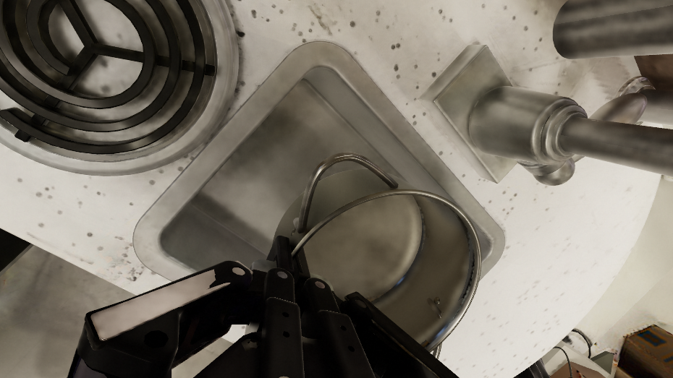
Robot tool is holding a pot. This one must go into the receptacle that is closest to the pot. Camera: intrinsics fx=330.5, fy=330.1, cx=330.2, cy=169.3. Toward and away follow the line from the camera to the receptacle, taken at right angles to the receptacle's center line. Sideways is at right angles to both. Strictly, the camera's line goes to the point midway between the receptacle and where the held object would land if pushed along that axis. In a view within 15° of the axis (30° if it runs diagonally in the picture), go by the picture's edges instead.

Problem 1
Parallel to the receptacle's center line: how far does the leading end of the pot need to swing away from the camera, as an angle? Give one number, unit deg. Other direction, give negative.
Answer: 0
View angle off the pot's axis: 36°
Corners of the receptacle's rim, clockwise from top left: (321, 56), (497, 247), (375, 373), (149, 244)
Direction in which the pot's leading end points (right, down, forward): [-0.28, -0.31, 0.91]
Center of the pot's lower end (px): (349, 241)
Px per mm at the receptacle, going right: 1.3
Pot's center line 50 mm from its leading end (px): (377, 282)

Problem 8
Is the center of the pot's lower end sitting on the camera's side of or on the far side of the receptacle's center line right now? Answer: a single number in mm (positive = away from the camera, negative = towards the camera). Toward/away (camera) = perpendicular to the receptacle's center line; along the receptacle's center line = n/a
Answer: -7.0
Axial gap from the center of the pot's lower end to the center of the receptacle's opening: 1.5 mm

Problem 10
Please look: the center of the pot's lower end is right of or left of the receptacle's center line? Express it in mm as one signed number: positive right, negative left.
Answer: -0.3
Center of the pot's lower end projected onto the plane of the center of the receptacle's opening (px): (349, 240)
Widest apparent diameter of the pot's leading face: 141 px
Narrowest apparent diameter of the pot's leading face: 116 px
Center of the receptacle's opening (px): (353, 246)
